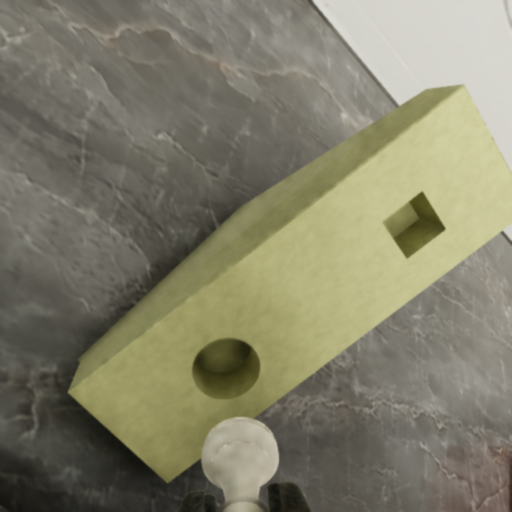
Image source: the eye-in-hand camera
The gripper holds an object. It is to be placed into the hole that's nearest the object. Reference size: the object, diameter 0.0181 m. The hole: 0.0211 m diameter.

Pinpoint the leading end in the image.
(239, 446)

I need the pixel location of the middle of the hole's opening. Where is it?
(226, 369)

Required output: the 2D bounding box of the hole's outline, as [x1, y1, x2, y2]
[192, 338, 260, 399]

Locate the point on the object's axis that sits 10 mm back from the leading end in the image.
(240, 476)

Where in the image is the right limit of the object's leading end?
(276, 441)

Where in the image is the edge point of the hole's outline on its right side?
(259, 362)

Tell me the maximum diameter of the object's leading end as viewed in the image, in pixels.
74 px

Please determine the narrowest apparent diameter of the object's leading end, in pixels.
62 px

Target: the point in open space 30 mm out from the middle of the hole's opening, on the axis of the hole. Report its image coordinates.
(237, 429)

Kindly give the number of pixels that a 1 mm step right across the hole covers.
3.2

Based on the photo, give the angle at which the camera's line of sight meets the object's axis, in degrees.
38°

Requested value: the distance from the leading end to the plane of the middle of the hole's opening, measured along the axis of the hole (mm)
34.0 mm

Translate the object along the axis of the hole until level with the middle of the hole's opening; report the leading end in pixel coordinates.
(226, 375)

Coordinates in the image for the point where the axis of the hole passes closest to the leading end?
(239, 439)

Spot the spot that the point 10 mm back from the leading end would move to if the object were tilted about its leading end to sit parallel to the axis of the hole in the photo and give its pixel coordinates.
(245, 476)

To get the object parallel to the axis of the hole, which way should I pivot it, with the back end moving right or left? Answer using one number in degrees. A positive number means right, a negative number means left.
5

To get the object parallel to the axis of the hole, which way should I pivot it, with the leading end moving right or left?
Left

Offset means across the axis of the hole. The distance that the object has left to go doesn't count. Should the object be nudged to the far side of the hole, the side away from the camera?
No

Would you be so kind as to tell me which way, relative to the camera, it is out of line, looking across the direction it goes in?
Away from the camera
